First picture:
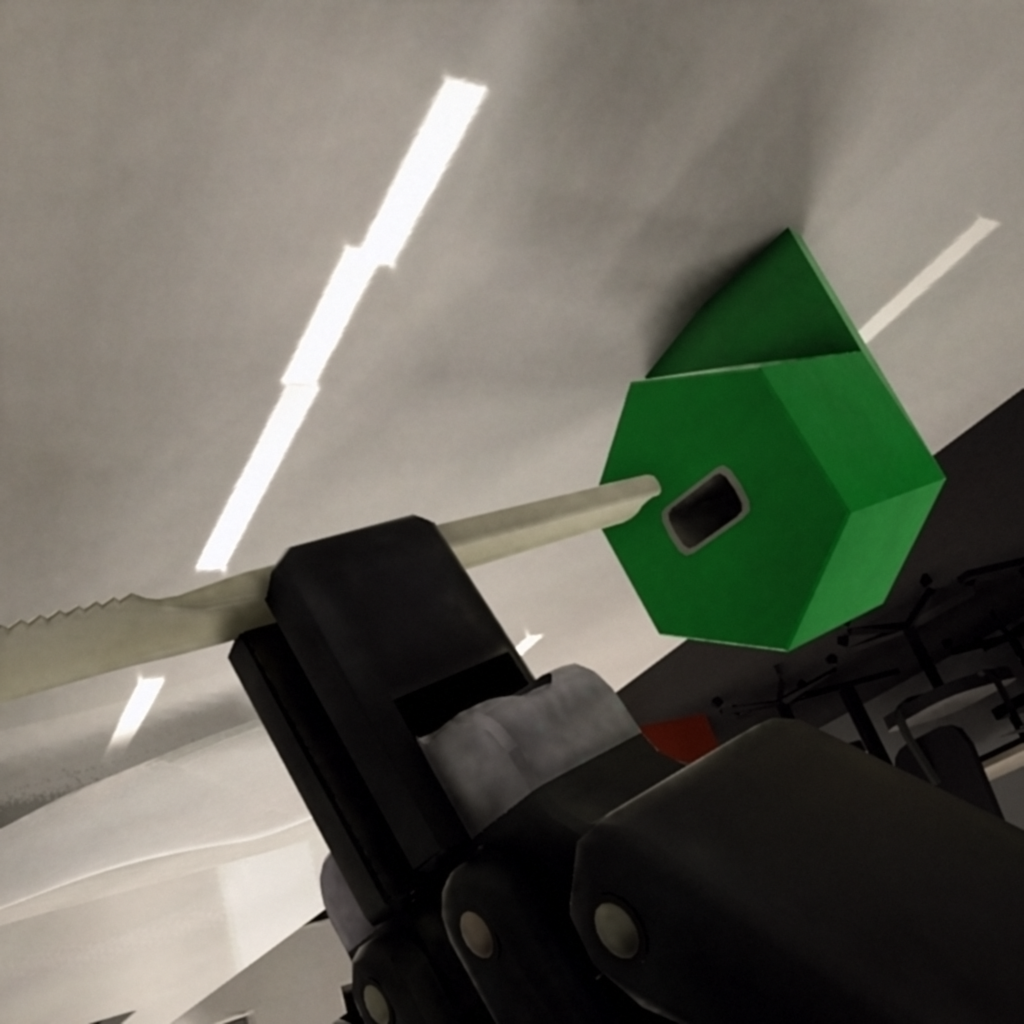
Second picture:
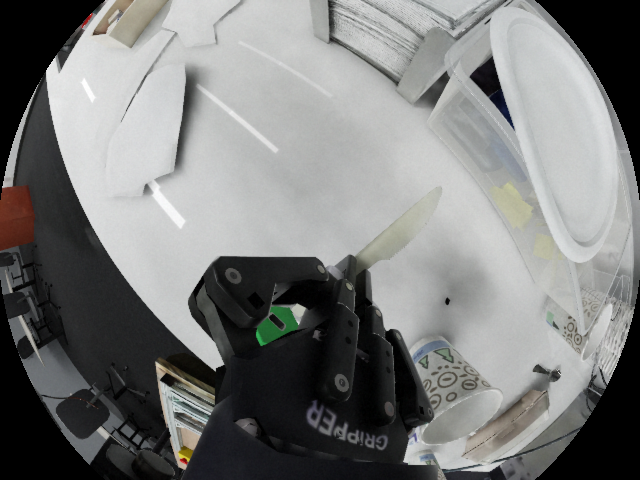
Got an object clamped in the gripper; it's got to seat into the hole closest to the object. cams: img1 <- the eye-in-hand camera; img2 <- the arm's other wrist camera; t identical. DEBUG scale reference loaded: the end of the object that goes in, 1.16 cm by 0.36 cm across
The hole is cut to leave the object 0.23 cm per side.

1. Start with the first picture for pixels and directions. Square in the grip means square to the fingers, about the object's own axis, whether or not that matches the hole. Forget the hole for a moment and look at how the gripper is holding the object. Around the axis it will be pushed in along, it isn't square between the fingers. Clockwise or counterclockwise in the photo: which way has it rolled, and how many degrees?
clockwise, 5 degrees
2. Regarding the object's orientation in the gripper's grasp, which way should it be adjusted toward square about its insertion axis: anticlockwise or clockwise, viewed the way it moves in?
Anticlockwise
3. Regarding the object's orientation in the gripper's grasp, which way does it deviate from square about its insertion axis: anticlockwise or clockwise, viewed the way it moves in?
Clockwise
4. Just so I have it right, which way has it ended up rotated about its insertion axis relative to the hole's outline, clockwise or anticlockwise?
Anticlockwise
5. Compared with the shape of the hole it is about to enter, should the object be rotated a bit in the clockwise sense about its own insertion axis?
Yes
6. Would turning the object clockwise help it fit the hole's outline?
Yes.
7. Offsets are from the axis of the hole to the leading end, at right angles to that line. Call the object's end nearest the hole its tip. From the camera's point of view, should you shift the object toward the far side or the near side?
The far side
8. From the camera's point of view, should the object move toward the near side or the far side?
Toward the far side.
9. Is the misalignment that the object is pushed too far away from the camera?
No
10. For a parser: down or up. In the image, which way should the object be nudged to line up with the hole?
down
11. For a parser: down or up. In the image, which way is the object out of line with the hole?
up
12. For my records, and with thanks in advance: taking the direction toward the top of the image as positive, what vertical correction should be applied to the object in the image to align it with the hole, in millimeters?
-5 mm
